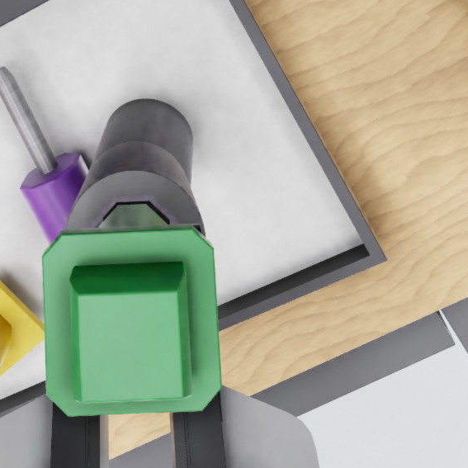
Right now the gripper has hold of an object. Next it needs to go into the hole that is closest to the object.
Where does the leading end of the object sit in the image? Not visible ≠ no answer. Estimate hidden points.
x=133, y=239
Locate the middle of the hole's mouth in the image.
x=134, y=242
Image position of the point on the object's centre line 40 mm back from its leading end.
x=130, y=324
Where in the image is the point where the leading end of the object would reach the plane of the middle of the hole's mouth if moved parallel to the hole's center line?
x=134, y=226
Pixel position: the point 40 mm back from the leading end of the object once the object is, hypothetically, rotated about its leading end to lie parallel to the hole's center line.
x=129, y=318
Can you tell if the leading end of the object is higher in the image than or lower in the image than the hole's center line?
higher
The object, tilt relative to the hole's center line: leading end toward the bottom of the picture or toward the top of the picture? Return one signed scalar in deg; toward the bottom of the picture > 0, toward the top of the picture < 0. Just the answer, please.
-1
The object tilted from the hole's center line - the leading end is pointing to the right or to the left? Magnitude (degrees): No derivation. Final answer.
0°
